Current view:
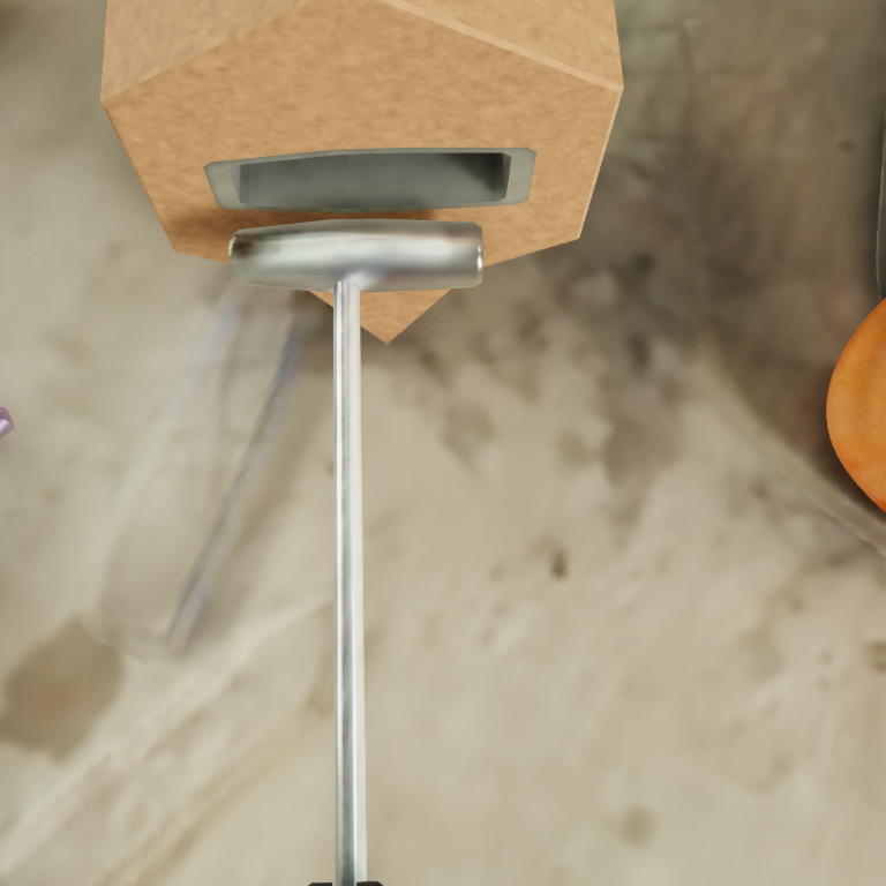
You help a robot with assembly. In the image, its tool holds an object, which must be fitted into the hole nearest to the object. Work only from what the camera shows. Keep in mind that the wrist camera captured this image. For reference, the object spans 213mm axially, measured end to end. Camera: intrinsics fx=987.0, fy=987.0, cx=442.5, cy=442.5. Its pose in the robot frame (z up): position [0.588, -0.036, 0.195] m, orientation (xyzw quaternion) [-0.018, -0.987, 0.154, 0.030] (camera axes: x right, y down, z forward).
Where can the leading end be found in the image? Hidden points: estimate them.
[357, 223]
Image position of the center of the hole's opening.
[372, 182]
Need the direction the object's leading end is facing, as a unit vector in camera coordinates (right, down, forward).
[-0.04, -0.95, 0.31]
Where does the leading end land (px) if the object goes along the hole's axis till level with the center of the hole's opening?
[357, 198]
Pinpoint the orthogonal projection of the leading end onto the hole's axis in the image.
[372, 208]
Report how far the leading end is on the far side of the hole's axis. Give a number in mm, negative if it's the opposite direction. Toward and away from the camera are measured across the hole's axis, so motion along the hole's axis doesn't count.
4.5
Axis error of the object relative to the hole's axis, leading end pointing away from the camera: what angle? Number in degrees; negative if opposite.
1
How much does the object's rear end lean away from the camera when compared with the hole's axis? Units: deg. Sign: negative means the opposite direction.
-1
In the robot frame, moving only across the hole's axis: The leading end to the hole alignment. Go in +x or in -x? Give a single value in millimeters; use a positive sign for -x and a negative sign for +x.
2.4
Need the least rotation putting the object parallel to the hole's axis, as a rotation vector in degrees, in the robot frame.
[-1, 0, 0]
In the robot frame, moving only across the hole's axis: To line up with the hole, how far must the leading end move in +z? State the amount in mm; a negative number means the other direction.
4.5
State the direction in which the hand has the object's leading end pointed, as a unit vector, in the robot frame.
[0.00, -1.00, -0.01]
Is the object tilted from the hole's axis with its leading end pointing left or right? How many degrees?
0 degrees
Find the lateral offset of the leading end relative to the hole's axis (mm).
5.1
